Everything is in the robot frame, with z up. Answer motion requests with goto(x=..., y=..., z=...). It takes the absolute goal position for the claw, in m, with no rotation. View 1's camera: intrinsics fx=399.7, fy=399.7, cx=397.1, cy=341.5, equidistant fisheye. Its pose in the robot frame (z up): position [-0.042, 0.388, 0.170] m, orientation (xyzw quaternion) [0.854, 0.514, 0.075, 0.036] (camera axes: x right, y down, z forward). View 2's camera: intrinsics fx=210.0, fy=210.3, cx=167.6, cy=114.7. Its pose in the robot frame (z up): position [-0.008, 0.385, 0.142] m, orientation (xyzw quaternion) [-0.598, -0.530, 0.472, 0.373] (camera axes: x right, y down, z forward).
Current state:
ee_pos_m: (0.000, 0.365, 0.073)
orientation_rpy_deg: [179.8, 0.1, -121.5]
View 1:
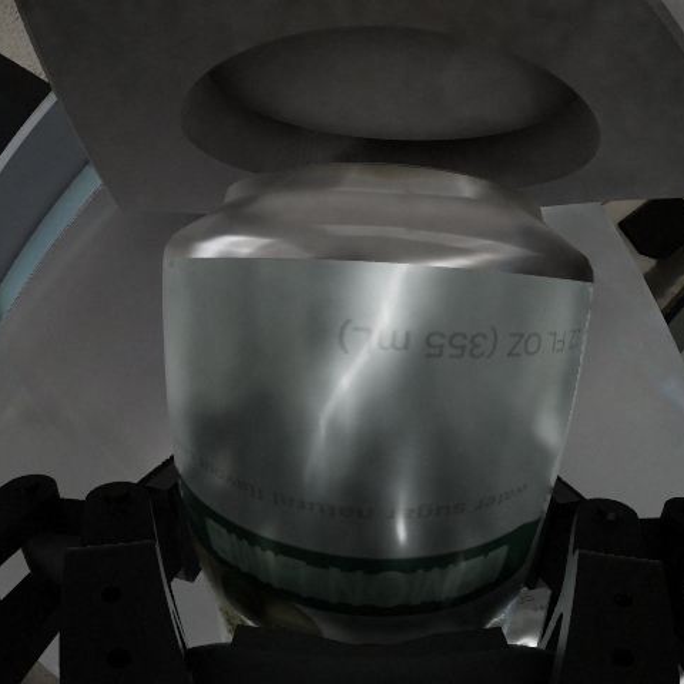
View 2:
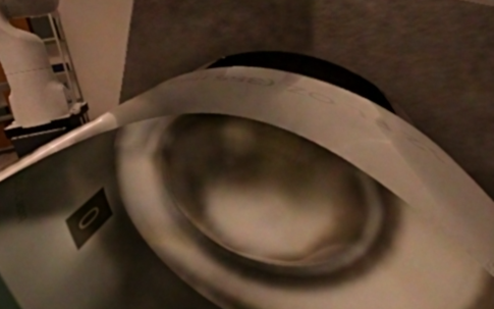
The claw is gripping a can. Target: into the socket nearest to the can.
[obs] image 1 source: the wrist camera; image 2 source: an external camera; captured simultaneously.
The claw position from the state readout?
(0.000, 0.365, 0.073)
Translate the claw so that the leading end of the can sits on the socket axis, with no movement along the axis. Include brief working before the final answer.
Now at (0.000, 0.365, 0.073)
Move by (0.000, 0.000, -0.001)
x: 0.000 + 0.000 = 0.000
y: 0.365 + 0.000 = 0.365
z: 0.073 - 0.001 = 0.072
So: goto(x=0.000, y=0.365, z=0.072)
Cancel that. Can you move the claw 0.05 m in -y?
goto(x=0.000, y=0.315, z=0.073)
